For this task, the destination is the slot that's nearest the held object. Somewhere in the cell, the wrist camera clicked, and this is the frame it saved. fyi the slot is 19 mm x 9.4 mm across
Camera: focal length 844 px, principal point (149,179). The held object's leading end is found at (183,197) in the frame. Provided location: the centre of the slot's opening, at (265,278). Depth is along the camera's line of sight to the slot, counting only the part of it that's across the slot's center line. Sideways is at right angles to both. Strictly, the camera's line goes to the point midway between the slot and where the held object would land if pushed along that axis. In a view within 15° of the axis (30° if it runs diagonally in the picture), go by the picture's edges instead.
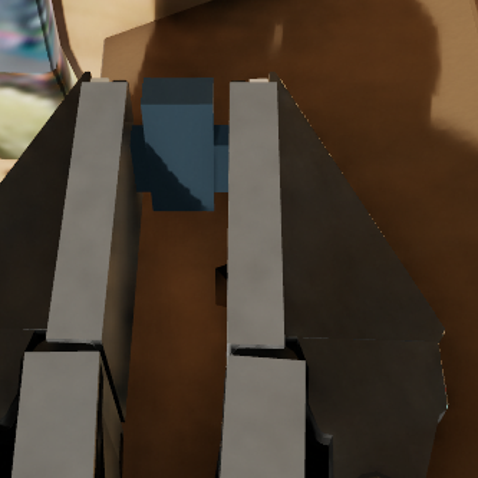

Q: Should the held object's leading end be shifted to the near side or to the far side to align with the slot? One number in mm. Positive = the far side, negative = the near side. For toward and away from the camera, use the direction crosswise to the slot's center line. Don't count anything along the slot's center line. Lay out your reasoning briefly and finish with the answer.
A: Leading end at (183,197), slot at (265,278)
Gap along the axis ≈ 28.3 mm
Pushed straight in, it lands at (256,278)
Its miss has a component of 6.3 px to the far side
Scale that way ≈ 4.86 px/mm
Offset = 6.3 / 4.86 = 1.3 mm
Answer: -1.3
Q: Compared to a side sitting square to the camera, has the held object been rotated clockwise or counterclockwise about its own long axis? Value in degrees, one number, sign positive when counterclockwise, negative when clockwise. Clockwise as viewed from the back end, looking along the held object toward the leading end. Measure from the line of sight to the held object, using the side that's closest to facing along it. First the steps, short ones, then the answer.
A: Across its leading end, its midline runs from (153,196) to (214,197)
Square to the camera, that would run from (153,198) to (214,195)
So it's rolled about 4° clockwise
Answer: -4
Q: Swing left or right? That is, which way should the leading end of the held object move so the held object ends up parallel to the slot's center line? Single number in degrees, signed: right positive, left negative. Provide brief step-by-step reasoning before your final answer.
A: Leading end at (183,197)
20 mm back along its center line: (178,108)
If it were straight, that would be at (117,121)
The difference has a component of 54.7 px right
At about 7.63 px/mm, that's 54.7 / 7.63 = 7.2 mm
Its back end leans asin(7.2 / 20) = 21° that way, so its leading end points left
Answer: 21
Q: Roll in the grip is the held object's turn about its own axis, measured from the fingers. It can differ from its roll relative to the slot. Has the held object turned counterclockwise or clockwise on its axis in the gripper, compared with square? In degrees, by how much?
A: 1 deg counterclockwise
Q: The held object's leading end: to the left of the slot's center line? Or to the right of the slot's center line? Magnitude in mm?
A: 1.2 mm left
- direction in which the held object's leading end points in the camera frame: [0.07, 0.59, 0.80]
